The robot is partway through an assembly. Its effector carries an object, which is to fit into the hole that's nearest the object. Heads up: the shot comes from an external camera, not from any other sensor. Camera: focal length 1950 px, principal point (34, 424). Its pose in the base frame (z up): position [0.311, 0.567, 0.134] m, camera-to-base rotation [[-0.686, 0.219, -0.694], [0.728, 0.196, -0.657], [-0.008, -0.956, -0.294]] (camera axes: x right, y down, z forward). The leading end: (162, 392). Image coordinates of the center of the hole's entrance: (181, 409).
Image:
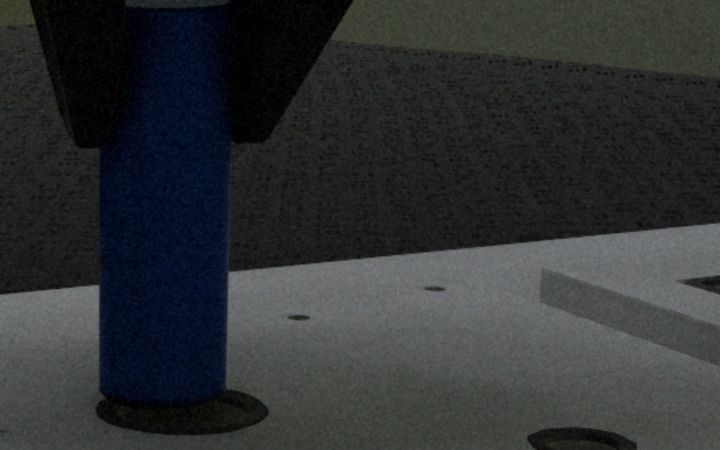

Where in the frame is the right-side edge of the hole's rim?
(249, 410)
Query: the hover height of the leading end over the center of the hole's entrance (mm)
1.7
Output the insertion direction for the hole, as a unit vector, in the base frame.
[0.00, 0.00, -1.00]
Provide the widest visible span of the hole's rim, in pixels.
135
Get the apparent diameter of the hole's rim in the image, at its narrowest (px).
39
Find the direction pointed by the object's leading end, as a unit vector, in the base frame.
[-0.01, -0.01, -1.00]
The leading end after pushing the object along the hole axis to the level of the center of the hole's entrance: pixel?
(162, 405)
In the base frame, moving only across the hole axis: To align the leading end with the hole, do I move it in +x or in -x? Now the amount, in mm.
0.2 mm -x
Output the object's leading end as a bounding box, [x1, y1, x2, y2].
[99, 374, 225, 411]
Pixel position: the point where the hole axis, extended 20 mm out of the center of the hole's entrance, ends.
(183, 255)
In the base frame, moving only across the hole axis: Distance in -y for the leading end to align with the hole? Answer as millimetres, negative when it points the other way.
-3.1
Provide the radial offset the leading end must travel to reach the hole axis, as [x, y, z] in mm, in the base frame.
[-0.2, 3.1, 0.0]
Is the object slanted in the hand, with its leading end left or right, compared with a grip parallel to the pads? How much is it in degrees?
0.9° right
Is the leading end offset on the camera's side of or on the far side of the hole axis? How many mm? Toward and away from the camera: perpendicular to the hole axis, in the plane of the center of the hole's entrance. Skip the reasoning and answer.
1.8 mm to the far side
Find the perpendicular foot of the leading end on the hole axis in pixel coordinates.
(181, 396)
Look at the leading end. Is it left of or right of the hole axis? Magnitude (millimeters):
2.5 mm left
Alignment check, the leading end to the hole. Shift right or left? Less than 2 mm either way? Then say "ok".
right
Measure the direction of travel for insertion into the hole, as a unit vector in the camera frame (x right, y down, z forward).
[0.01, 0.96, 0.29]
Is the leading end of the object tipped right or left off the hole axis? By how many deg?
0.0°
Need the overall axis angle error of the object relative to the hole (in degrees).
0.8
